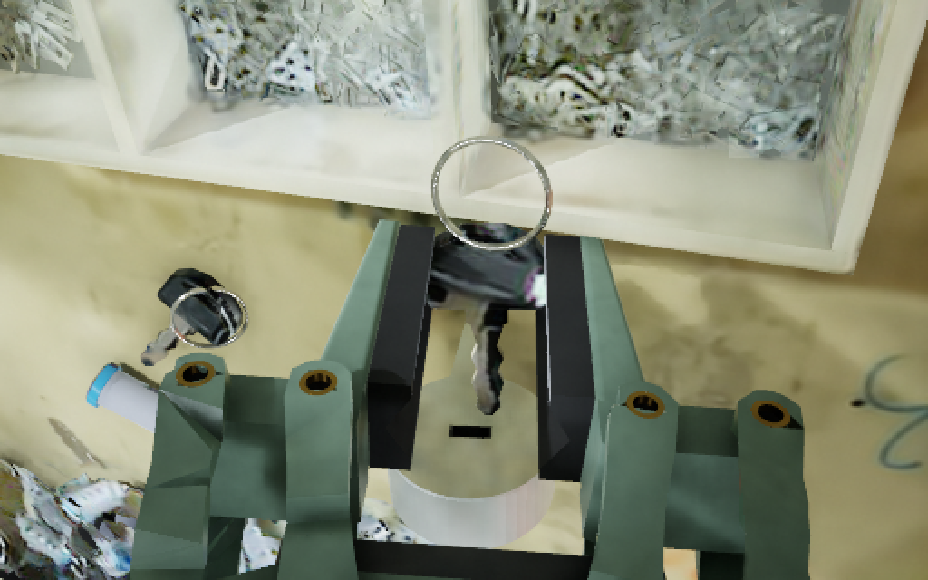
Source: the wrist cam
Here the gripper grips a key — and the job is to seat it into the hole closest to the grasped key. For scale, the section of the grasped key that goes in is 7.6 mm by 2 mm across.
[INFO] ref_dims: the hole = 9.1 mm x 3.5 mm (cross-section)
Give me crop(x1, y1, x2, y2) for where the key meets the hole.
crop(370, 280, 560, 470)
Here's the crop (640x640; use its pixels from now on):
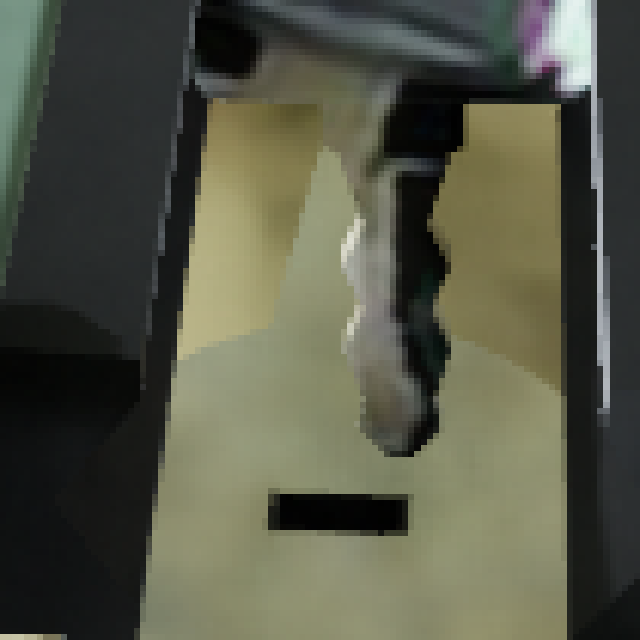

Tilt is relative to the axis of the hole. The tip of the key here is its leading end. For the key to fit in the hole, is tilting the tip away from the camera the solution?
No

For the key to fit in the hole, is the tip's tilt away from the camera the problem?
Yes

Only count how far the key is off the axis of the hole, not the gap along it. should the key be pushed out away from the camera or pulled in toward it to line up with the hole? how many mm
pulled in toward the camera, 2.4 mm

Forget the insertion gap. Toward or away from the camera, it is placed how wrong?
Too far away from the camera

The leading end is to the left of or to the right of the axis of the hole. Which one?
right

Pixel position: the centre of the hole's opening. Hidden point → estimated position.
[339, 513]

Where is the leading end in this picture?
[400, 447]

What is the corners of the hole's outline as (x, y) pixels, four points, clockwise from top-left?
[279, 494], [401, 498], [399, 532], [275, 528]

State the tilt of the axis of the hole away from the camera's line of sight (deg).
44

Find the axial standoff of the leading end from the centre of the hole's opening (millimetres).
4.3

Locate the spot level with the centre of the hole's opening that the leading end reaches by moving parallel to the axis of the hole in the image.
[400, 488]

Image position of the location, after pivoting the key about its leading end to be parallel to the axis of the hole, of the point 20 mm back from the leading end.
[398, 241]
